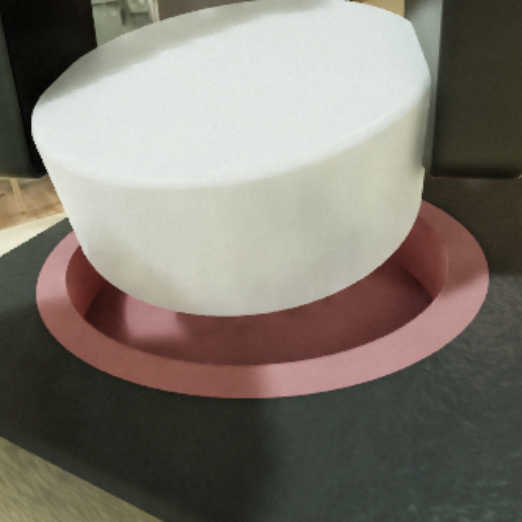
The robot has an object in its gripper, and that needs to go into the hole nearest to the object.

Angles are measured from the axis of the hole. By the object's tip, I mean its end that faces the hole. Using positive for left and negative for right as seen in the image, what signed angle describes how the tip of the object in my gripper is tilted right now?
-3°
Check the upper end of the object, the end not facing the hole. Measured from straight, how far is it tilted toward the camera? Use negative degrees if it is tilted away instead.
18°
